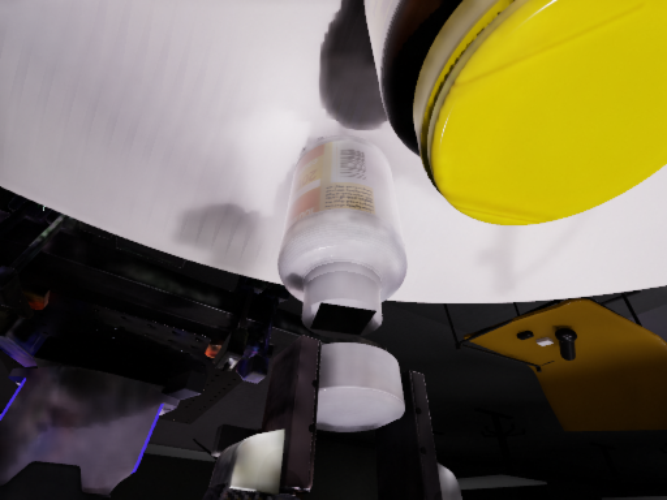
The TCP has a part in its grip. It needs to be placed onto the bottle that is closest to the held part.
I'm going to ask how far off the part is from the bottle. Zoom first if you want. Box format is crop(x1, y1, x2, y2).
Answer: crop(270, 260, 440, 430)
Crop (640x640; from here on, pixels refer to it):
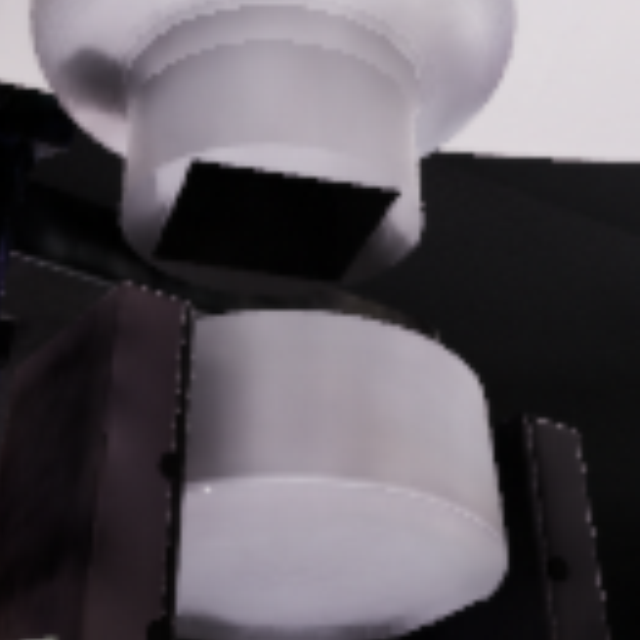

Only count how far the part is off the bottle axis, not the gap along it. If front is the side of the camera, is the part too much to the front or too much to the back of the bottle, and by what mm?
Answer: Too much to the back, 7.0 mm.

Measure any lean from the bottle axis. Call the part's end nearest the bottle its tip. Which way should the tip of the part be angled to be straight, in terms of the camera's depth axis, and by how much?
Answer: Toward the camera, 5°

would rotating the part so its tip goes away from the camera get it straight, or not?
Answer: no
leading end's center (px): (281, 416)
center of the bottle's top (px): (270, 227)
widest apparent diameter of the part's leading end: 403 px
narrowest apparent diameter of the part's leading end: 190 px
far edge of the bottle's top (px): (271, 295)
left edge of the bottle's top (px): (119, 225)
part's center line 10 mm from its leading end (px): (283, 524)
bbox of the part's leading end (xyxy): [80, 310, 483, 501]
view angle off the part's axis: 64°
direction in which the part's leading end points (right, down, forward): [0.01, -0.68, 0.73]
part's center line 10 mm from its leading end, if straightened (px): (281, 528)
